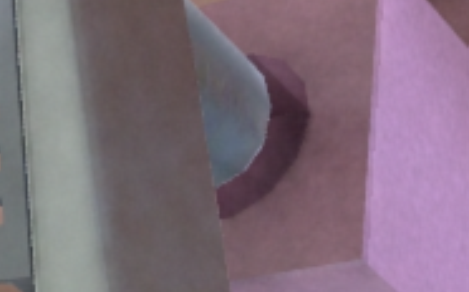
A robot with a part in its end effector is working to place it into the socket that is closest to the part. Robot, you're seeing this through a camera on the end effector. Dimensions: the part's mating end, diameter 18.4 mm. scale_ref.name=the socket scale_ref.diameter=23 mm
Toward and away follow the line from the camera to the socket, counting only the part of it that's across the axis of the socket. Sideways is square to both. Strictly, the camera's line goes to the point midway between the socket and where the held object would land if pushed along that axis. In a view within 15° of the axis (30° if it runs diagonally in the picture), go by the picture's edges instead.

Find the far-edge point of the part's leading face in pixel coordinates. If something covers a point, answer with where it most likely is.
[165, 88]

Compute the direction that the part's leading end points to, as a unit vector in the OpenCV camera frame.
[0.52, 0.42, 0.74]

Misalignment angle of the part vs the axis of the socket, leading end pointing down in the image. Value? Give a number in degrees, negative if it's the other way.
-1.6

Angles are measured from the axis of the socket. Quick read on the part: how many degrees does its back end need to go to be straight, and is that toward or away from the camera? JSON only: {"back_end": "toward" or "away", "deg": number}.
{"back_end": "away", "deg": 15.0}

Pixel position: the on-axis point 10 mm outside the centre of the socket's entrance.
[176, 92]

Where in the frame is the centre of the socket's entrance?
[224, 136]

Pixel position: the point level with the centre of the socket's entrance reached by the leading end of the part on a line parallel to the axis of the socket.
[224, 141]

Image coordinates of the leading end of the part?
[209, 127]
